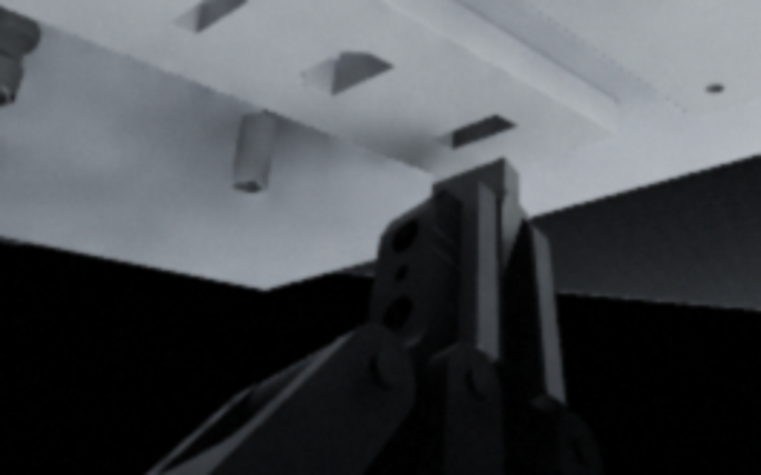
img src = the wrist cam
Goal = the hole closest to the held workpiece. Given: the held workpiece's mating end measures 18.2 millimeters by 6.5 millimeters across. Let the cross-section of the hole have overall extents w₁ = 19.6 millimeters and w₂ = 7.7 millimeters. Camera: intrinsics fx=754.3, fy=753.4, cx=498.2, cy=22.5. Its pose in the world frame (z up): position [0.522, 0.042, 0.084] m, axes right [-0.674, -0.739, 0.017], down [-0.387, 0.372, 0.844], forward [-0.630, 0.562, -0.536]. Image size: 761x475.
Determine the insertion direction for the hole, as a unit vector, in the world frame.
[0.00, 0.00, -1.00]
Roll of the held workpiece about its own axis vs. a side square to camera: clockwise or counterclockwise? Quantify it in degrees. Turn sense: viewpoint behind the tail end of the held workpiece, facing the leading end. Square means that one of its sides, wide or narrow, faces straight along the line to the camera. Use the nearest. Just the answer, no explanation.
Counterclockwise, 33 deg
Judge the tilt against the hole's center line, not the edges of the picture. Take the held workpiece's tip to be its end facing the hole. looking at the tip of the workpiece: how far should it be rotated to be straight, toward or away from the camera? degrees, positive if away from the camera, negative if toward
-21°
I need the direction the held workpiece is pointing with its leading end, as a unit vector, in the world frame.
[-0.29, 0.21, -0.93]
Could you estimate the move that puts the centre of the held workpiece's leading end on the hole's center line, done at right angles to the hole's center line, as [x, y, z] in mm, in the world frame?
[1.5, -0.7, 0.0]
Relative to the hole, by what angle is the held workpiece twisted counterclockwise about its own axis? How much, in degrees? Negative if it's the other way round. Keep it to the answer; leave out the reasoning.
-10
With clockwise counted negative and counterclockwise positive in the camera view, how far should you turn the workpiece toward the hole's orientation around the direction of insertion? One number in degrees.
+10°
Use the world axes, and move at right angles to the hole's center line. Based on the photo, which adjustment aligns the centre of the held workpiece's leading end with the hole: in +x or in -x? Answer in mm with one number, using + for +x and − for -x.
1.5
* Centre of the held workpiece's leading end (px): [475, 179]
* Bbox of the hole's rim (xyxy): [429, 115, 518, 150]
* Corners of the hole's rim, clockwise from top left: [429, 140], [495, 115], [518, 126], [452, 150]
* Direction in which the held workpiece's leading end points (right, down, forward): [0.02, -0.59, 0.81]
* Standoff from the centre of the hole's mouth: 10.2 mm
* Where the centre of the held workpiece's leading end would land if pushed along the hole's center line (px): [475, 136]
